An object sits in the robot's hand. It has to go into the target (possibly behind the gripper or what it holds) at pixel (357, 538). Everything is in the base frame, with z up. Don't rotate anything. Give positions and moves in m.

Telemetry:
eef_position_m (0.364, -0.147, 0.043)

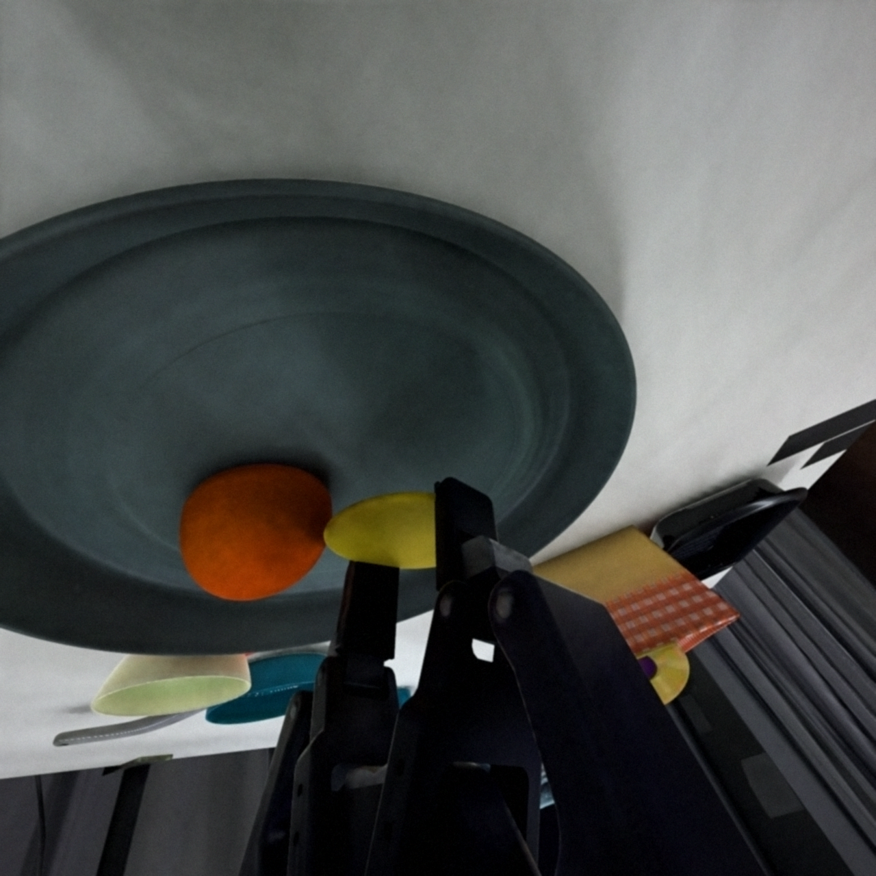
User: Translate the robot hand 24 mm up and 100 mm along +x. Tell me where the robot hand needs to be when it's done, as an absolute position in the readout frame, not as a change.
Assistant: (0.464, -0.147, 0.067)
